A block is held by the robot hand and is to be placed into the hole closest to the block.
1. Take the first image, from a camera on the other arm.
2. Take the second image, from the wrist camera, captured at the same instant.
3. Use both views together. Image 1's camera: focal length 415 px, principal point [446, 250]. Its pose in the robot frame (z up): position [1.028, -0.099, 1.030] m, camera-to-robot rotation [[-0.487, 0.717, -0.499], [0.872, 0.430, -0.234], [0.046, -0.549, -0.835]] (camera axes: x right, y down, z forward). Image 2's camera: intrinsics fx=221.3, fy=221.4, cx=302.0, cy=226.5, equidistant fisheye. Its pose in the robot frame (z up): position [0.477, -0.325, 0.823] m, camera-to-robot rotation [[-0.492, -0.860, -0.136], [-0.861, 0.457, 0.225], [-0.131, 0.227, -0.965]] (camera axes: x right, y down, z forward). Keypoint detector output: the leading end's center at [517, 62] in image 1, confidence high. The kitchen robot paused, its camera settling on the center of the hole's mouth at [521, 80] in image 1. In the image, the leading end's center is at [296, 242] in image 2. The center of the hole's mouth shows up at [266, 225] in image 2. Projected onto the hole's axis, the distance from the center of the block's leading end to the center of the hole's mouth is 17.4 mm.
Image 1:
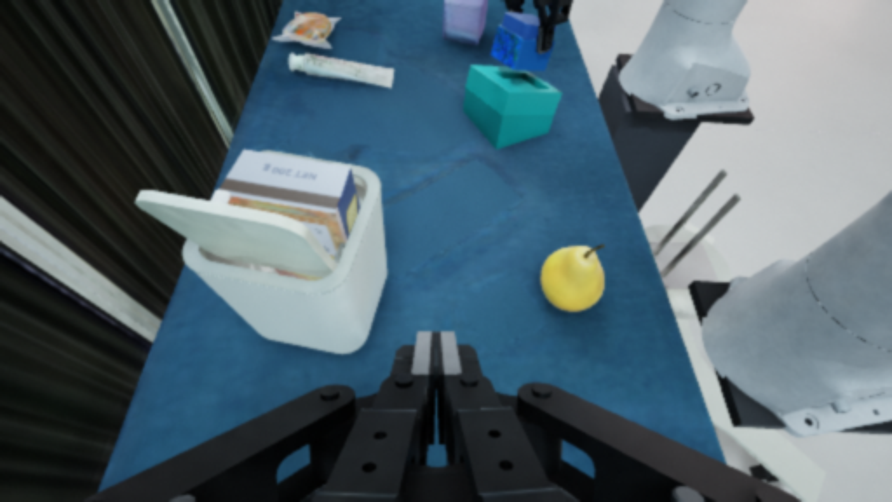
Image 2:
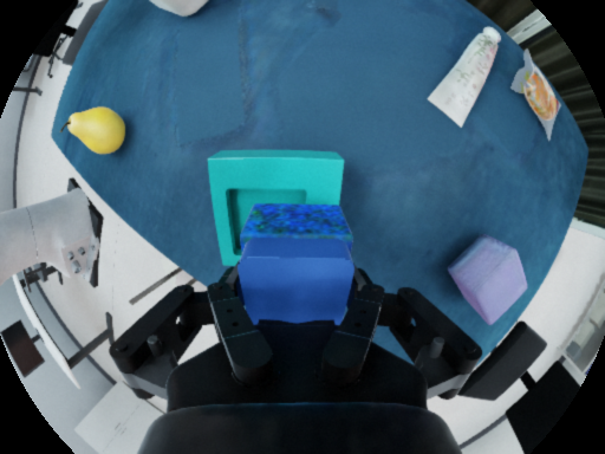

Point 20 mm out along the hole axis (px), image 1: [525, 66]
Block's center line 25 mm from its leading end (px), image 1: [522, 45]
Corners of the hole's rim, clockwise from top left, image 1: [492, 71], [524, 72], [550, 88], [517, 88]
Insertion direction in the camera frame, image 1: [-0.20, 0.75, 0.63]
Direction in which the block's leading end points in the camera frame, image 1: [-0.20, 0.74, 0.64]
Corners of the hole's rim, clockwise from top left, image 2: [225, 188], [307, 189], [303, 257], [233, 255]
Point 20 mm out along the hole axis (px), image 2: [263, 238]
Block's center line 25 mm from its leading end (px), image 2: [295, 261]
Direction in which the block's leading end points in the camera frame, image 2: [-0.02, -0.48, 0.88]
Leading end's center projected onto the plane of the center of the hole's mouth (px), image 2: [295, 230]
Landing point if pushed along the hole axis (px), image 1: [514, 74]

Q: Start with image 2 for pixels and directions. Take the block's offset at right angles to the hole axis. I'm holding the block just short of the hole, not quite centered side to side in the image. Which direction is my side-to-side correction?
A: Leftward.

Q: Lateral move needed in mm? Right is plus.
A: -25.1 mm

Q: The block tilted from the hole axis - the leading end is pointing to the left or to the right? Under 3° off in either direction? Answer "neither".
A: neither

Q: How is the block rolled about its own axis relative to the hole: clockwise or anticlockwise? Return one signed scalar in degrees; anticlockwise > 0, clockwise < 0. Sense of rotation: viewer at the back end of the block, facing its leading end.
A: 1

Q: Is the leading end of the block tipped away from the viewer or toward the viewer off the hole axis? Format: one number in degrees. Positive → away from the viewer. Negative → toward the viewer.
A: 1

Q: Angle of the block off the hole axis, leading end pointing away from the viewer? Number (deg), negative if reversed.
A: 1

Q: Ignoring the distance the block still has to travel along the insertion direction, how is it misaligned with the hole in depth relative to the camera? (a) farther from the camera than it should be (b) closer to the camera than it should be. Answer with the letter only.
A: a

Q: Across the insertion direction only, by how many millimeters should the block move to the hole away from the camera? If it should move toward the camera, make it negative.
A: -2.4 mm
